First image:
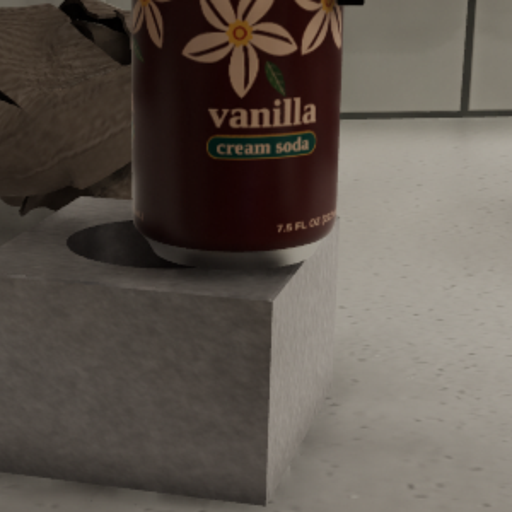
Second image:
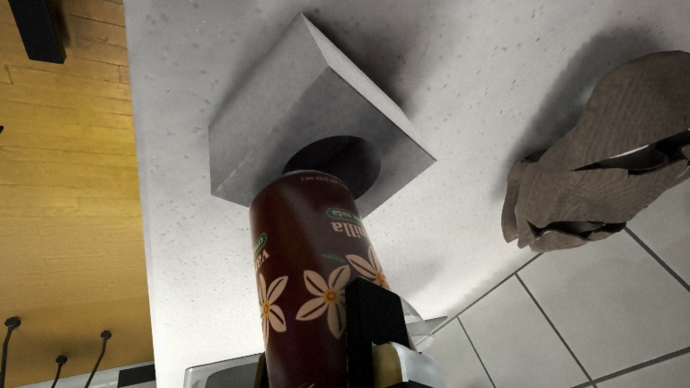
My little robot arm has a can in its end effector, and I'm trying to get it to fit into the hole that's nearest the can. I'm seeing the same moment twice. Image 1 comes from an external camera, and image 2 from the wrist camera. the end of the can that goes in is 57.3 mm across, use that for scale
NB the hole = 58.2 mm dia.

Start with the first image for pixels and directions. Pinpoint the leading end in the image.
(233, 249)

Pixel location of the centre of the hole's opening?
(166, 242)

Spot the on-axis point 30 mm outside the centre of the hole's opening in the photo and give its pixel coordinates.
(167, 140)

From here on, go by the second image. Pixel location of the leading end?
(298, 199)

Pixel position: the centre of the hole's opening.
(332, 177)

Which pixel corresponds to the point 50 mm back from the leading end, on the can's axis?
(319, 277)

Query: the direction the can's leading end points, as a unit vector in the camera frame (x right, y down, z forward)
[-0.29, -0.73, 0.62]

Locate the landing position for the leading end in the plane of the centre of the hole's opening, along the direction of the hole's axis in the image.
(298, 197)

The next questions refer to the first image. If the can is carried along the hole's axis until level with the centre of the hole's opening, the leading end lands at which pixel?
(233, 253)

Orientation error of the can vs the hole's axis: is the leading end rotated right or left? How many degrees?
0°

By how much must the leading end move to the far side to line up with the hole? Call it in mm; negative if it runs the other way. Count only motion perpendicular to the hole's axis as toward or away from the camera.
11.8

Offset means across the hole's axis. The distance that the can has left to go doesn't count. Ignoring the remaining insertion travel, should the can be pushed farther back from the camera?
Yes.

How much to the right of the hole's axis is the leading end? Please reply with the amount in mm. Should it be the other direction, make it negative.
19.4

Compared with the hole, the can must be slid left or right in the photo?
Left

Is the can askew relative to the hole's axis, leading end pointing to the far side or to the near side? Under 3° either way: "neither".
neither

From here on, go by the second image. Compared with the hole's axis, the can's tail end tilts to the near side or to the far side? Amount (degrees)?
Near side, 1°
